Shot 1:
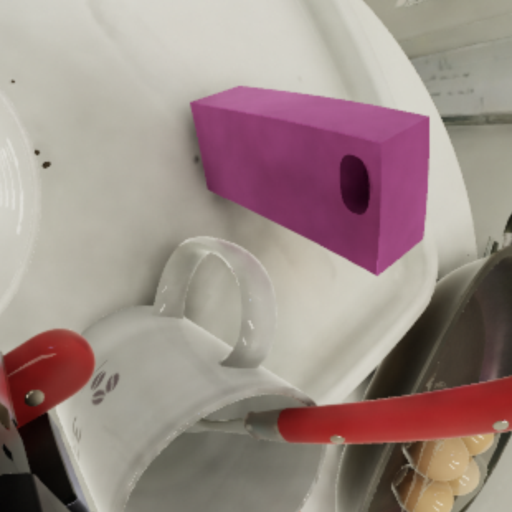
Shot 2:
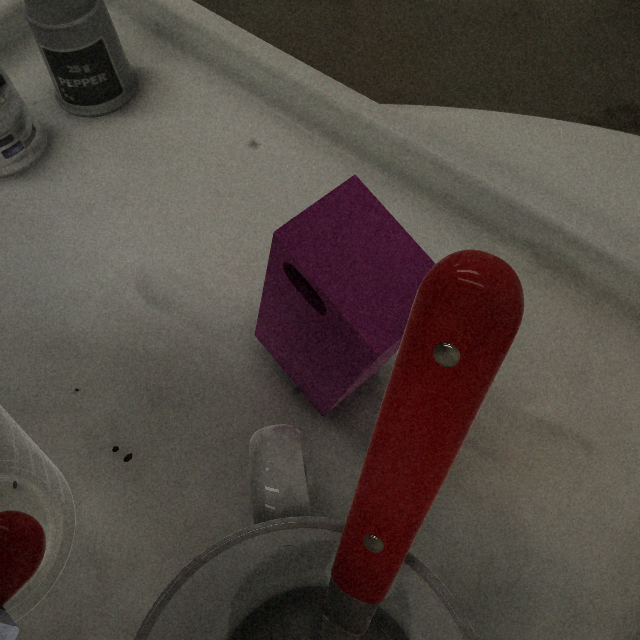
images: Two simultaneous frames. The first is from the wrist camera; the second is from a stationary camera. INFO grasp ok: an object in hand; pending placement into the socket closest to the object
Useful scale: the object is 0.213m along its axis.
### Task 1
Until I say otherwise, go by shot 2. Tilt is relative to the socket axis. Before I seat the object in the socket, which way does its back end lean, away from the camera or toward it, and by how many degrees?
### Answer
Toward the camera, by 5 degrees.
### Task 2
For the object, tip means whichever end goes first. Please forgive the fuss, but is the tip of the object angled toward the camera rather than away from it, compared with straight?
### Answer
No
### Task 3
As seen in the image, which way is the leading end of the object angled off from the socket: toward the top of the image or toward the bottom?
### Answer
top
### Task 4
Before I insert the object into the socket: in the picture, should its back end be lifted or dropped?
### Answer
Lifted
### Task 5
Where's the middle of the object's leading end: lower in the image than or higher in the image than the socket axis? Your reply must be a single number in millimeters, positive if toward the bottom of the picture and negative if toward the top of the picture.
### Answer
5
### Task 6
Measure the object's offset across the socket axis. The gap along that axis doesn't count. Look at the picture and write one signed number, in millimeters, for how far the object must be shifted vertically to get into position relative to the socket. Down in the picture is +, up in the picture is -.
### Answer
-5 mm
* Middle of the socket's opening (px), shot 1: (354, 185)
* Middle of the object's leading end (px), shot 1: (89, 343)
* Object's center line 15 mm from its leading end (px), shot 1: (35, 378)
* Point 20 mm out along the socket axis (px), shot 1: (311, 209)
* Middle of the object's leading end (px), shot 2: (35, 519)
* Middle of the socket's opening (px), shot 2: (304, 288)
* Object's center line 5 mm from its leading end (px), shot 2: (19, 535)
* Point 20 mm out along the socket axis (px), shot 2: (249, 330)
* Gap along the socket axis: 90 mm
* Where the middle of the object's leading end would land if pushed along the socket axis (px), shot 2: (317, 303)
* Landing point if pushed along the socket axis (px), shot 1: (355, 202)
